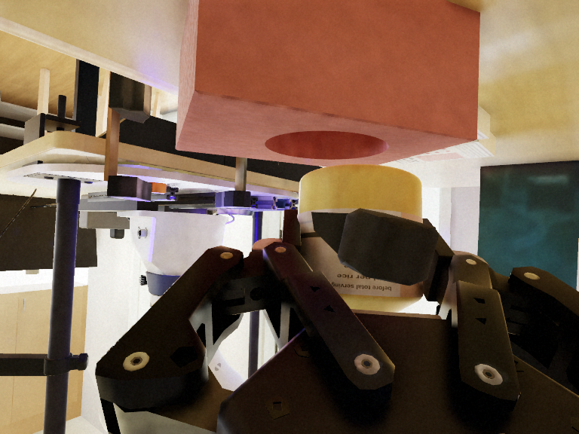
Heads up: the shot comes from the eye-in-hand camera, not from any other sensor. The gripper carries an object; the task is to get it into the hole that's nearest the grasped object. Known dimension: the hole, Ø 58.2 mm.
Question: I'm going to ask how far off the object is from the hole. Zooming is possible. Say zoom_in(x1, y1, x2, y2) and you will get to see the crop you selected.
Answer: zoom_in(200, 50, 540, 390)
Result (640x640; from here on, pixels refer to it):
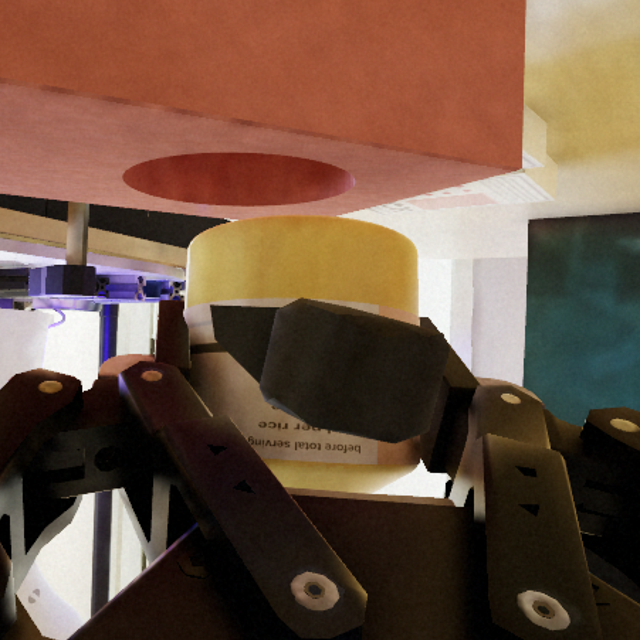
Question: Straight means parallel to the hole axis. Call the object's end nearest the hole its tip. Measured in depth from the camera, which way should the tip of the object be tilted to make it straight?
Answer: Toward the camera
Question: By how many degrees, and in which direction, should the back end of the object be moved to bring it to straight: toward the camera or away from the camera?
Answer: 7.2°, away from the camera
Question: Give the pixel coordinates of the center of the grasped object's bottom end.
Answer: (299, 243)
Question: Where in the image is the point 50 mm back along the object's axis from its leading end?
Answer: (293, 450)
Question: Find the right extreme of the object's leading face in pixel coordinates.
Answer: (411, 245)
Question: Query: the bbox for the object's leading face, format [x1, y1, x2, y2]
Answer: [192, 210, 411, 268]
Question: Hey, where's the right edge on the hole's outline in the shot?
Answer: (355, 184)
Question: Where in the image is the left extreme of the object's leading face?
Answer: (192, 241)
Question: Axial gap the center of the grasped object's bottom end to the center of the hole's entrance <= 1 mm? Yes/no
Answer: no
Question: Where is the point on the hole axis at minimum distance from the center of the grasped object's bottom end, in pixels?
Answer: (234, 243)
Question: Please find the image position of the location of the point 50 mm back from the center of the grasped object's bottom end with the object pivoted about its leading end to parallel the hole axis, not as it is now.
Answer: (292, 447)
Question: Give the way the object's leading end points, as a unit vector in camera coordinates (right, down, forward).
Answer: [0.06, -0.99, 0.15]
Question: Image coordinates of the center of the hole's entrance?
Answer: (237, 183)
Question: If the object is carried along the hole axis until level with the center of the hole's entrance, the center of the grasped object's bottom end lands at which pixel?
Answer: (301, 181)
